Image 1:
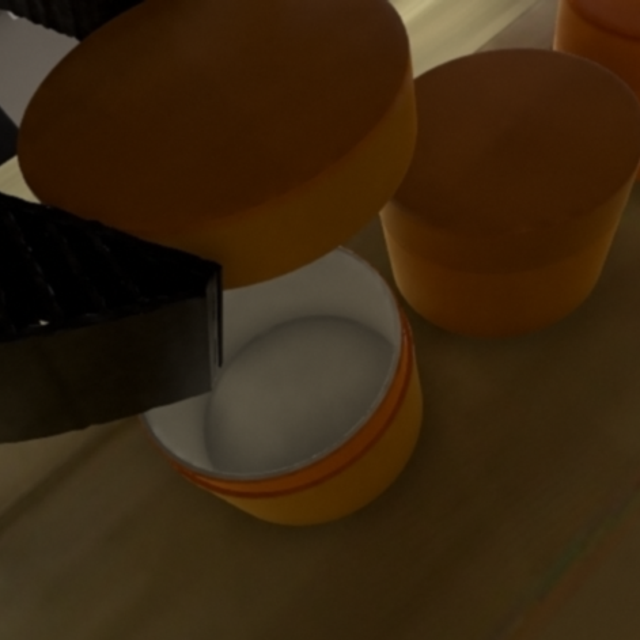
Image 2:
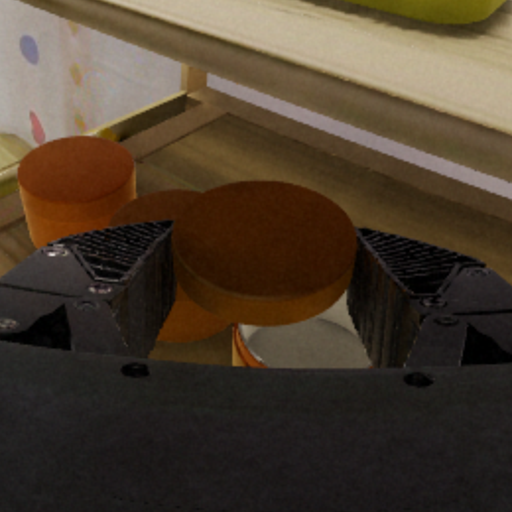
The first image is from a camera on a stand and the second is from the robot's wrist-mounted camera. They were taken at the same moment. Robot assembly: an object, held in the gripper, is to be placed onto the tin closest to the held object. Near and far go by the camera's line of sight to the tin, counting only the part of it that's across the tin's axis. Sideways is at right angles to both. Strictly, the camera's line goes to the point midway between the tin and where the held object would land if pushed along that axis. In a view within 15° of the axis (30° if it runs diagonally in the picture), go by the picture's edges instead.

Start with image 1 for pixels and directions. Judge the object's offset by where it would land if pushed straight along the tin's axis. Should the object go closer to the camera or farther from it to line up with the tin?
Closer
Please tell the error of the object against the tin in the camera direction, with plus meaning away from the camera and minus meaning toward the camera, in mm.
+13.7 mm
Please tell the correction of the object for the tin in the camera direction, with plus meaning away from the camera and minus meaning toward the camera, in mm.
-13.7 mm
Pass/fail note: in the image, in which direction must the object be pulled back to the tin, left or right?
Left
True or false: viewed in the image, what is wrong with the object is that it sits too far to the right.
True
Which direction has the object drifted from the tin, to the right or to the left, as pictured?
It has drifted to the right.
